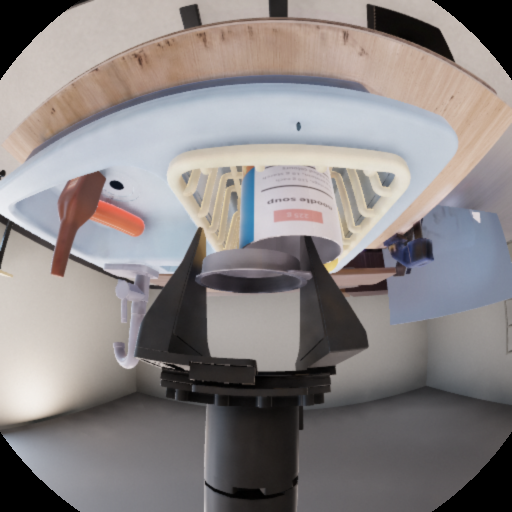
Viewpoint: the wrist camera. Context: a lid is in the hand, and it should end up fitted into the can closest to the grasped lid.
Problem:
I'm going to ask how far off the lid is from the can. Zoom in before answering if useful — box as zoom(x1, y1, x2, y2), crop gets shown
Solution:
zoom(140, 140, 390, 390)
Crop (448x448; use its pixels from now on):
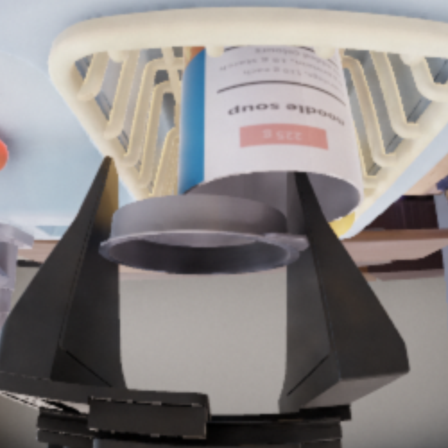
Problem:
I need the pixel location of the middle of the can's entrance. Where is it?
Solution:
(270, 207)
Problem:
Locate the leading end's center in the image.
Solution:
(199, 225)
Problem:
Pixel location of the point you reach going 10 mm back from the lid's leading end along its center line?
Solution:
(199, 254)
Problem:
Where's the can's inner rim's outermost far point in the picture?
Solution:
(264, 231)
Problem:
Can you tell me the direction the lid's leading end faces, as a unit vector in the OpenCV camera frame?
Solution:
[0.01, -0.95, 0.32]
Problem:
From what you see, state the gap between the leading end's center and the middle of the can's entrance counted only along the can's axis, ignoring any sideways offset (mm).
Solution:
4.7 mm
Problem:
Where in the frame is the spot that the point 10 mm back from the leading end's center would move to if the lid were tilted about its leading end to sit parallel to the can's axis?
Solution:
(199, 254)
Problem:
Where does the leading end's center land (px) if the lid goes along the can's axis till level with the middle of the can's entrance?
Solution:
(200, 211)
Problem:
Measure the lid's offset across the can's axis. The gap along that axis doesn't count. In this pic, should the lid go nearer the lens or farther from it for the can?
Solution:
Nearer
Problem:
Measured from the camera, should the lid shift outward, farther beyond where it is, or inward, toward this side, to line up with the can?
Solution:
Inward
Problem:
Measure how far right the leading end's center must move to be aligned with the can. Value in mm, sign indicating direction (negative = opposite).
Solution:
23.8
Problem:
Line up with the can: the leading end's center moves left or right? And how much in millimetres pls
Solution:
Right, 23.8 mm
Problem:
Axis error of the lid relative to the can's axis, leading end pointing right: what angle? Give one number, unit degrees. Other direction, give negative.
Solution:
0
